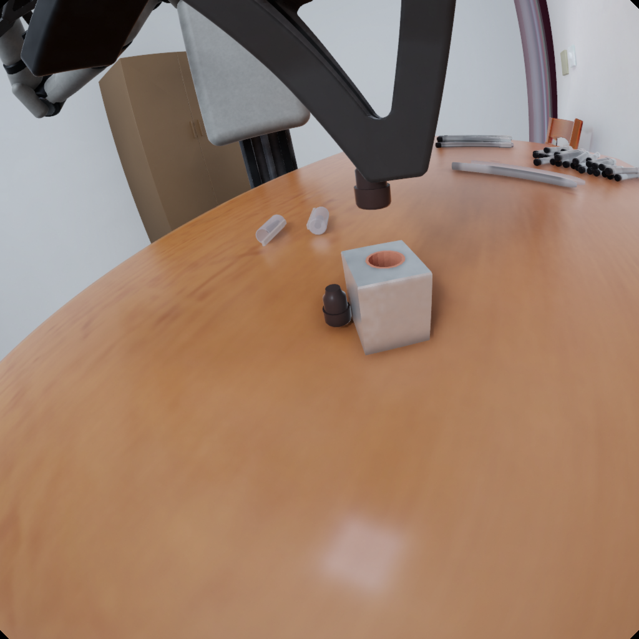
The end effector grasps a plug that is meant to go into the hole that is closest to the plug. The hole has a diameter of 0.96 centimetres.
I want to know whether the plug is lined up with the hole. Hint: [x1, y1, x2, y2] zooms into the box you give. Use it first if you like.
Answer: [290, 150, 450, 310]
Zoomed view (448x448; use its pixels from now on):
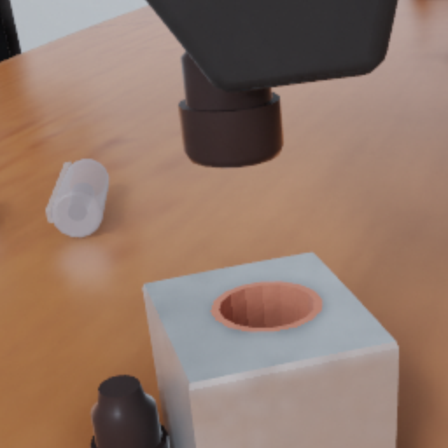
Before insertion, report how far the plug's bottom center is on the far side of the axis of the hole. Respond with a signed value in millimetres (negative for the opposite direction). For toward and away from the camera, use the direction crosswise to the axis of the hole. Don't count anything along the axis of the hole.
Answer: -2.0
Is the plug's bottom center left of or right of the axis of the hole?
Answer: left
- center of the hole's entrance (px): (266, 305)
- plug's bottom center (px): (235, 158)
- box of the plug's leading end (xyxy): [186, 144, 284, 173]
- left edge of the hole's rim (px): (218, 308)
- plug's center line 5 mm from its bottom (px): (229, 106)
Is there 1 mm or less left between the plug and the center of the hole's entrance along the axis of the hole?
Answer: no
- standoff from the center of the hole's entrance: 16.5 mm
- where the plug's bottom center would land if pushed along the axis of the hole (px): (251, 315)
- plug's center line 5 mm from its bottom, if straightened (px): (228, 106)
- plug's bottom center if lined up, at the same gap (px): (252, 150)
